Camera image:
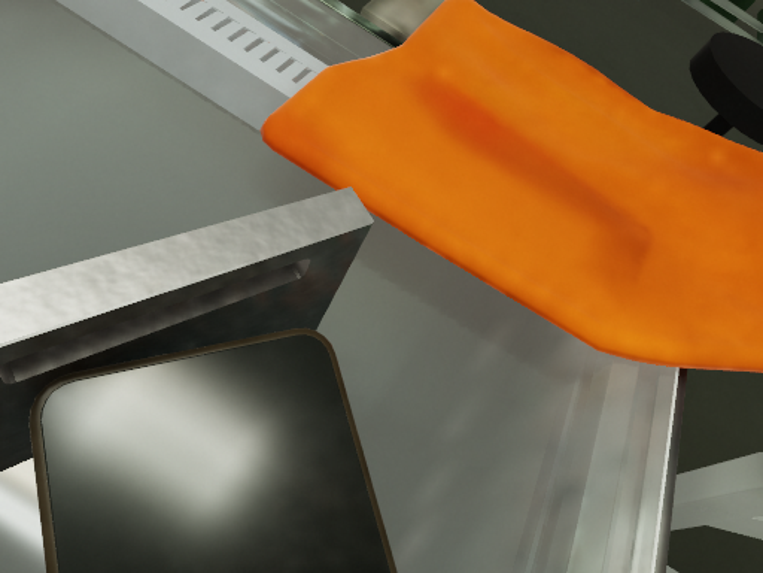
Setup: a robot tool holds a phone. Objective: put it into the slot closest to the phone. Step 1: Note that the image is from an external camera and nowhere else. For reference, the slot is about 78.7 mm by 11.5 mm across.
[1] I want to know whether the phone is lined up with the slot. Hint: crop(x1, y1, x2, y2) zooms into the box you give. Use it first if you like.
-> crop(0, 103, 470, 573)
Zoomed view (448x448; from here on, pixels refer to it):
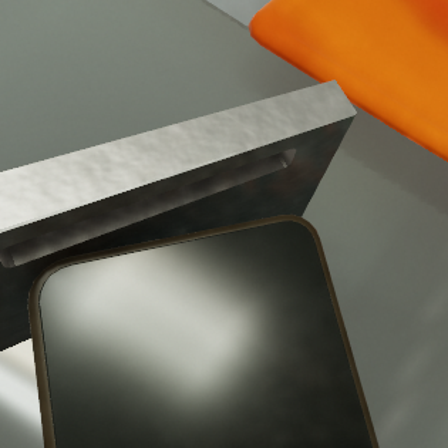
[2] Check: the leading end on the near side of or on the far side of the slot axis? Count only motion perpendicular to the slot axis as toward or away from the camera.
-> Far side
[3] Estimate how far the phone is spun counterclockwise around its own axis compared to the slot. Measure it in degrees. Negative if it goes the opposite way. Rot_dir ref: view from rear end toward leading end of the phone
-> 2
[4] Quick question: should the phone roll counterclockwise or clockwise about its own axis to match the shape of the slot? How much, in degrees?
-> Clockwise, 2 deg
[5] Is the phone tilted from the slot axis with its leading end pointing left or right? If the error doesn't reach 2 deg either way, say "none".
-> Right
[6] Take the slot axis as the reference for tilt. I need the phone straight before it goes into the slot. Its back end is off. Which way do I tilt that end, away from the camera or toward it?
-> Toward the camera.
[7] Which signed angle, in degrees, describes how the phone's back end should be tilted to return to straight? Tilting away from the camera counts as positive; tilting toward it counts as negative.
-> -6°
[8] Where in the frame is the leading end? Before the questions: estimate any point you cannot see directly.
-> (184, 236)
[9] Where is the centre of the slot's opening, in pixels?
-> (169, 200)
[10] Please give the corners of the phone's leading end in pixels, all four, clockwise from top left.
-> (46, 258), (298, 210), (291, 218), (52, 266)
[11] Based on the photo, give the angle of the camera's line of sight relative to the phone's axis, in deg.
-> 76 deg
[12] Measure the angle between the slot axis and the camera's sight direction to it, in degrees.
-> 65 deg
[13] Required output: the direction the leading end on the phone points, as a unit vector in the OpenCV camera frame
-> [-0.29, -0.92, 0.27]
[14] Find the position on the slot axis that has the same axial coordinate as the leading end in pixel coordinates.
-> (180, 221)
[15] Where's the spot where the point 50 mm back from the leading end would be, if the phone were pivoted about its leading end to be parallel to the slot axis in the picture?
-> (266, 398)
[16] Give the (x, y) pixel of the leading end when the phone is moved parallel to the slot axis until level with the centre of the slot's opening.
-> (174, 216)
